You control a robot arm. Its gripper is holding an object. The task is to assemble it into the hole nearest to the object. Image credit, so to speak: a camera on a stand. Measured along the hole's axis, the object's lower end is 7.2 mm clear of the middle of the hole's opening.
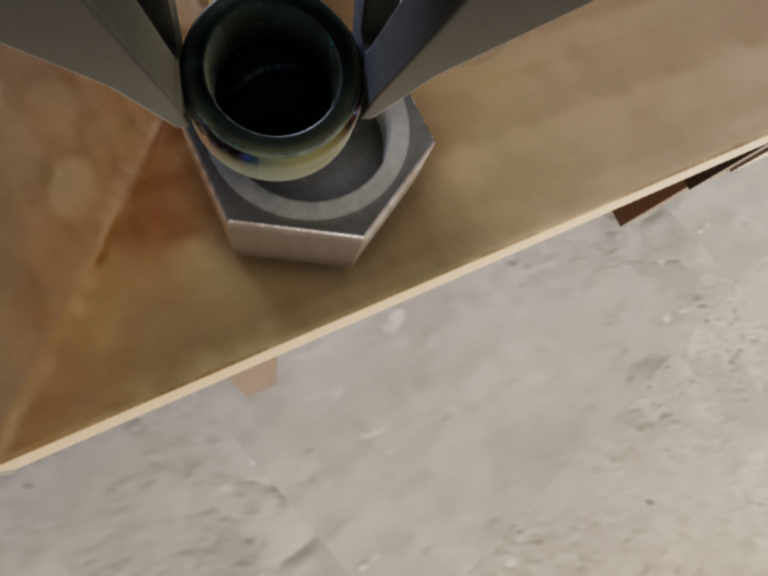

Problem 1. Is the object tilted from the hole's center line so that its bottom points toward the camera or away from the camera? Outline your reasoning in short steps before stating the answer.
If it were straight, the object would be seen about 29° from end-on
It's seen about 18° from end-on
Its top leans 29 - 18 = 11° toward the camera, so its bottom points away from the camera
So: away
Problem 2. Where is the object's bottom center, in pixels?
(274, 99)
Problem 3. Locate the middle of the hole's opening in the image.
(308, 122)
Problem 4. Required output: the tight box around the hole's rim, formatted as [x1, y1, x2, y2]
[222, 48, 391, 201]
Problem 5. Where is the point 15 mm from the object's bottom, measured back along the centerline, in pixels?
(274, 73)
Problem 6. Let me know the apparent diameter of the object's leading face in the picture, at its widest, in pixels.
171 px
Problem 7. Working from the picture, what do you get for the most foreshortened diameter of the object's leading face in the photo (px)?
161 px
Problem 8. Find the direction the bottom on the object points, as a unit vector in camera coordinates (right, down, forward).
[-0.17, 0.03, 0.98]
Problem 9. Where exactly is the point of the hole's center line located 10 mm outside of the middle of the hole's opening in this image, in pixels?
(311, 99)
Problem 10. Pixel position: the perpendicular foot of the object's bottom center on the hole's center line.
(310, 106)
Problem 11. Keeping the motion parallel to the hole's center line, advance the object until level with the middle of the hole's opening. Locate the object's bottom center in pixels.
(274, 116)
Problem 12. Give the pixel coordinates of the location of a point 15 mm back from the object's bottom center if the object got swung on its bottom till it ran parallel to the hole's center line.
(273, 59)
